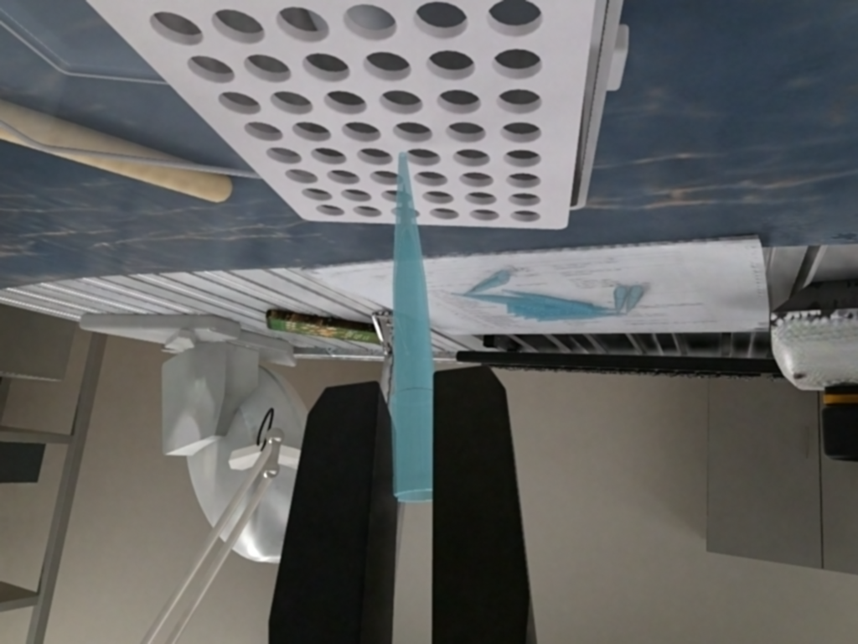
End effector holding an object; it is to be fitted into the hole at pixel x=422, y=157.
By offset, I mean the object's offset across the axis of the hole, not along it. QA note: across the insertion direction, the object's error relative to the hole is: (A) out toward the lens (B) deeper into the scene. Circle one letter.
A

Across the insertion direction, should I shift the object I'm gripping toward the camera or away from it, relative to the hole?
I should shift it away from the camera.

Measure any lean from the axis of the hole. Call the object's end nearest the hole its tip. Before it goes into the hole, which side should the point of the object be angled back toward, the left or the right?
It should be angled back toward the right.

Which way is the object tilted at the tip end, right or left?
Left

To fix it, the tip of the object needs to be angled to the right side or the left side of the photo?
It needs to be angled to the right side.

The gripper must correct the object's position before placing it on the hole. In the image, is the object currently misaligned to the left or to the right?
To the left

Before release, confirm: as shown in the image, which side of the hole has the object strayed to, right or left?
Left

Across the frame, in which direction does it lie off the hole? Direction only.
left

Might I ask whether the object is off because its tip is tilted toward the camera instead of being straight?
No

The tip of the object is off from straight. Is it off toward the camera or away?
away
